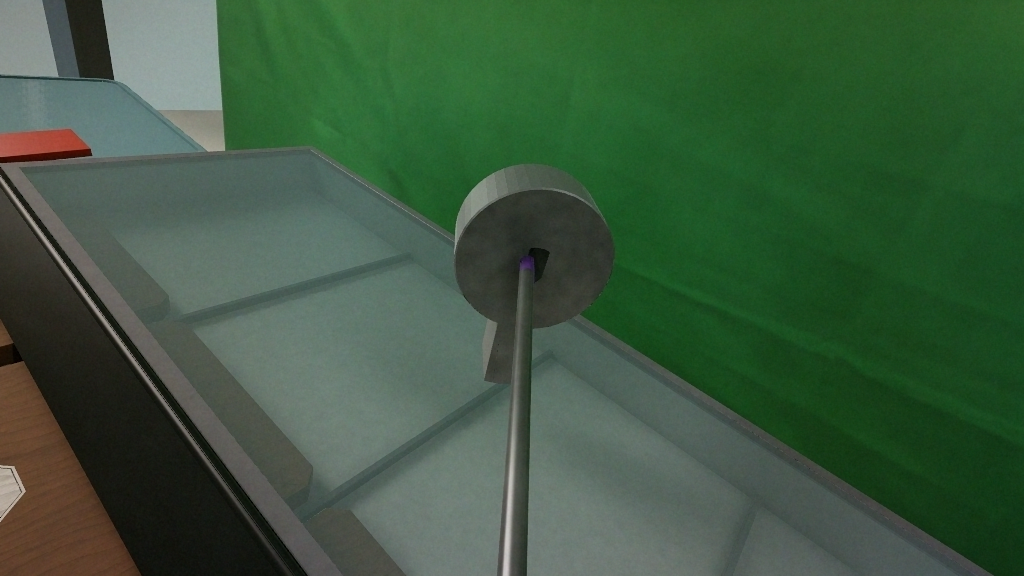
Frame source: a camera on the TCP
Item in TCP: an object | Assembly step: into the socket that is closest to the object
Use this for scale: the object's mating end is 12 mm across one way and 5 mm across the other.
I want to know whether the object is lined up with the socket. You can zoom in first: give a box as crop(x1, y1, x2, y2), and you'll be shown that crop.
crop(490, 230, 600, 340)
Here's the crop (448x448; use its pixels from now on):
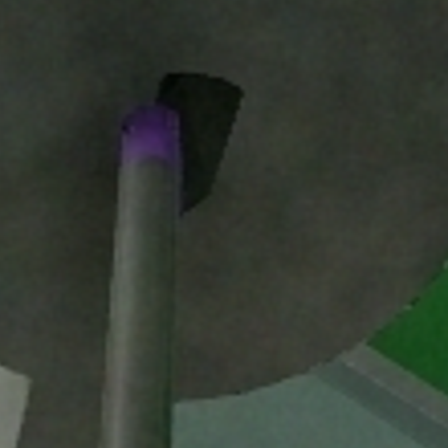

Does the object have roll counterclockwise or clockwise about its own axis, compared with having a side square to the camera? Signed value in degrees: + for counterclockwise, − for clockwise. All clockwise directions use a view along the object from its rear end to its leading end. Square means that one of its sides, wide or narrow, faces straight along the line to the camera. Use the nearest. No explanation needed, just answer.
7

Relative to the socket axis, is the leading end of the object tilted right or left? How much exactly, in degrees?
right, 7°

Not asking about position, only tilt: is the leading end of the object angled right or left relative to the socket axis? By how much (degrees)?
right, 7°

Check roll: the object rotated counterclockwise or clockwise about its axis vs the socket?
counterclockwise

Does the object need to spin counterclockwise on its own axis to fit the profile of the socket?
no

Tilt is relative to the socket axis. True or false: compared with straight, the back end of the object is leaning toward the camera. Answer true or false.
true

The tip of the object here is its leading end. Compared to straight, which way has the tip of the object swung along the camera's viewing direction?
Away from the camera

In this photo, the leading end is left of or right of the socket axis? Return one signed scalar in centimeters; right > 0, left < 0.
-0.30

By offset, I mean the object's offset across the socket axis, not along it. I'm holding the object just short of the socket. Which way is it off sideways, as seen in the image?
Left.
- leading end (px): (155, 157)
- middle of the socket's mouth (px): (184, 143)
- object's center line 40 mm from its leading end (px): (143, 410)
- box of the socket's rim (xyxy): [130, 71, 240, 212]
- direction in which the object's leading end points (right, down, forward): [0.05, -0.52, 0.85]
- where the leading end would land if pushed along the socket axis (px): (152, 145)
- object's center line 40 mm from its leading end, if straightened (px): (211, 417)
